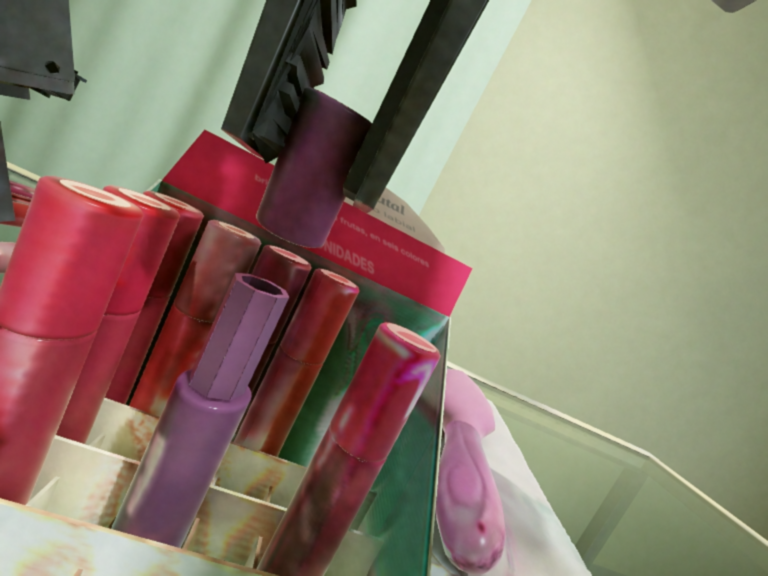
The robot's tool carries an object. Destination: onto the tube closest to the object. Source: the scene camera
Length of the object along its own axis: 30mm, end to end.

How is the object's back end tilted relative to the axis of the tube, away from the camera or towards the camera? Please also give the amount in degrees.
towards, 12.6°
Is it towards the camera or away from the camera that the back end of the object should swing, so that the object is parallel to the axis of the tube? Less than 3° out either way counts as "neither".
away
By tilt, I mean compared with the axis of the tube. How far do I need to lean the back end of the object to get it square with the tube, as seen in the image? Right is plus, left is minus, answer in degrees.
1.8°
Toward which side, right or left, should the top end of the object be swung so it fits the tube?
right
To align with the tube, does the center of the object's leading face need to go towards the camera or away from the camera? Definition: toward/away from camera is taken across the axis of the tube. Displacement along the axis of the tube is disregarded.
towards
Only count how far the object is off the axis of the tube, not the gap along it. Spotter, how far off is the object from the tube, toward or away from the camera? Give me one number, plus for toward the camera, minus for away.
-6 mm
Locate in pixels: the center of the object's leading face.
(290, 231)
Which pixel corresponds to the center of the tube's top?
(262, 285)
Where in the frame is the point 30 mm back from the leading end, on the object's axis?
(342, 107)
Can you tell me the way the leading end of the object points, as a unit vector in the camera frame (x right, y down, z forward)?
[-0.46, 0.83, 0.32]
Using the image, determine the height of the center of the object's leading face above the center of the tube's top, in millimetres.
13 mm
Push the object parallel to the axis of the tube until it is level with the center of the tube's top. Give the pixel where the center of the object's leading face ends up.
(268, 280)
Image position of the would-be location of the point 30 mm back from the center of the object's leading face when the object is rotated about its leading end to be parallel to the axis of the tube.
(344, 114)
